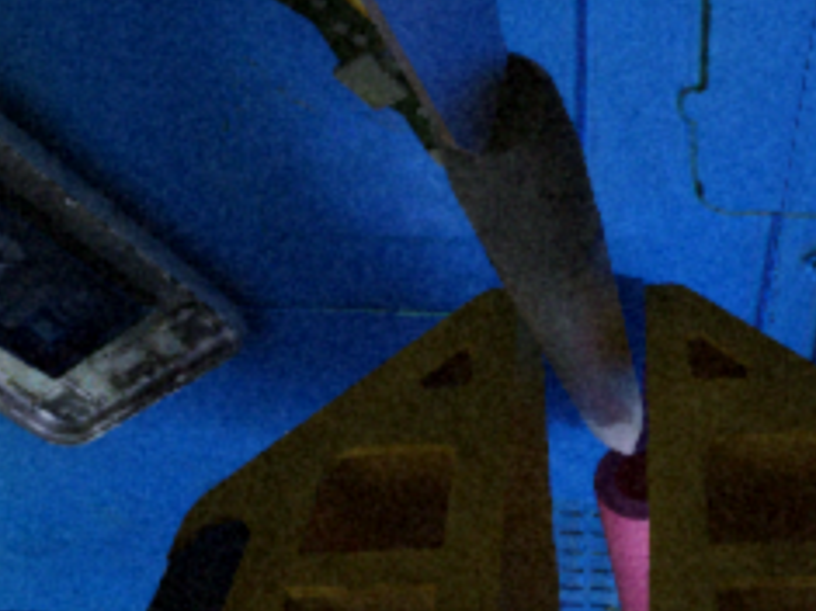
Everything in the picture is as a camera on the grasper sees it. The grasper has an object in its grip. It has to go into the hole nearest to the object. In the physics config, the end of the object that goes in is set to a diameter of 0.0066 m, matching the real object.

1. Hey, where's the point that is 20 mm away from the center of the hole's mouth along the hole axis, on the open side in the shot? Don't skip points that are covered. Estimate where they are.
(630, 393)

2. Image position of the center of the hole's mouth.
(644, 476)

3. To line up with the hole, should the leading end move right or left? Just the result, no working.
Right

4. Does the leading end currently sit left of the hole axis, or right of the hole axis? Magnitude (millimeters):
Left, 2.0 mm

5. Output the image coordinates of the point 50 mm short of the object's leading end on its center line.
(606, 396)

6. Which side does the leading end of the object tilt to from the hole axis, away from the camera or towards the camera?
Away

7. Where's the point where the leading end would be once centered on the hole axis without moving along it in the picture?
(643, 469)

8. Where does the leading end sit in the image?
(627, 448)

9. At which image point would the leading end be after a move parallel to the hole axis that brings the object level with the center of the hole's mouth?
(628, 455)

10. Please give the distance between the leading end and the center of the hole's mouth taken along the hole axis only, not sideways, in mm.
1.9 mm

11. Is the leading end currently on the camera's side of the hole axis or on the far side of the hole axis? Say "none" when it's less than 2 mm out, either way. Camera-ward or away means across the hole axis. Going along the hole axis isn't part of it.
Far side
